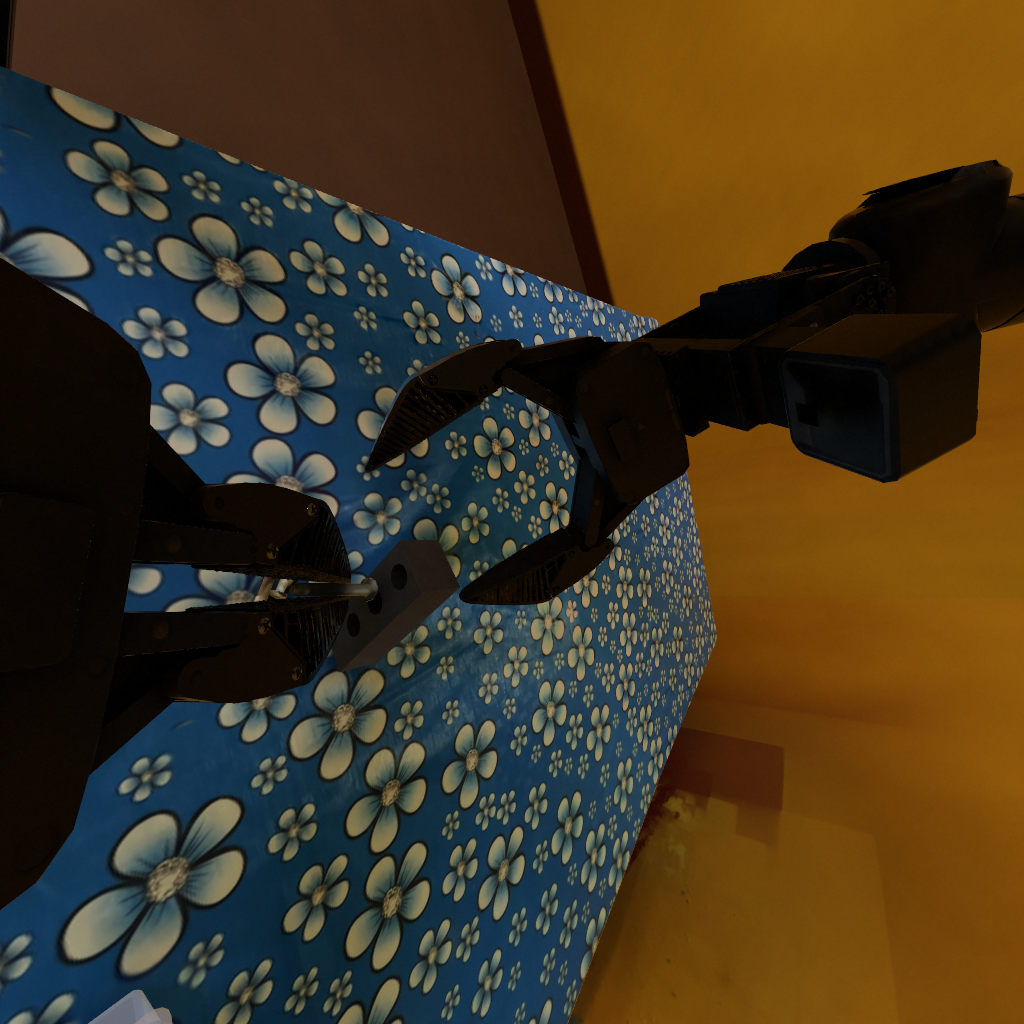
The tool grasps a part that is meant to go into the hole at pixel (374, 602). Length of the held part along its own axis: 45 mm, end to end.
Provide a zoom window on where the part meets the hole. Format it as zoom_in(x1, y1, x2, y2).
zoom_in(270, 490, 430, 650)
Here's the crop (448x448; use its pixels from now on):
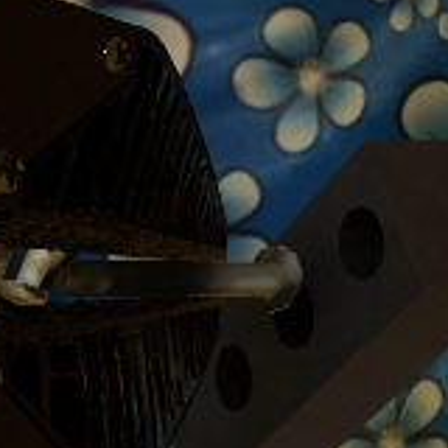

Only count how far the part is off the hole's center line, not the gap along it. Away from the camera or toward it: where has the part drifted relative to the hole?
Toward it

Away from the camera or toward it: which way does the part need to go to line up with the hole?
away

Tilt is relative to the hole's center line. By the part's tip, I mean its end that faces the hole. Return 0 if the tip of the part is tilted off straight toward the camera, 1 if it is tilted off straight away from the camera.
1

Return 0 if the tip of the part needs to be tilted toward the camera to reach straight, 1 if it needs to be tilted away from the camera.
0

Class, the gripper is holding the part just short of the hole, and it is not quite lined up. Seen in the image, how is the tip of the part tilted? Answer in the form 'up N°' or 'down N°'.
down 4°

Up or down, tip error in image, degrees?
Down 4°

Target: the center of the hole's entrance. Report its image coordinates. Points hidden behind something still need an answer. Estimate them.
[293, 314]

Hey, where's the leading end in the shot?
[285, 278]

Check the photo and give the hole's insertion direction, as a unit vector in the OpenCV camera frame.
[0.62, 0.05, 0.78]

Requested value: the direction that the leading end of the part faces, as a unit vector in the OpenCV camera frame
[0.42, 0.16, 0.89]

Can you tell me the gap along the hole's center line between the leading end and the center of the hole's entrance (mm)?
6.6

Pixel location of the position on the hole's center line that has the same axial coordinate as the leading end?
[261, 318]

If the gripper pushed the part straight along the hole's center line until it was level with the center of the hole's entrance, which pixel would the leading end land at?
[316, 275]

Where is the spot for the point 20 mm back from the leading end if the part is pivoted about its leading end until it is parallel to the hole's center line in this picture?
[179, 290]
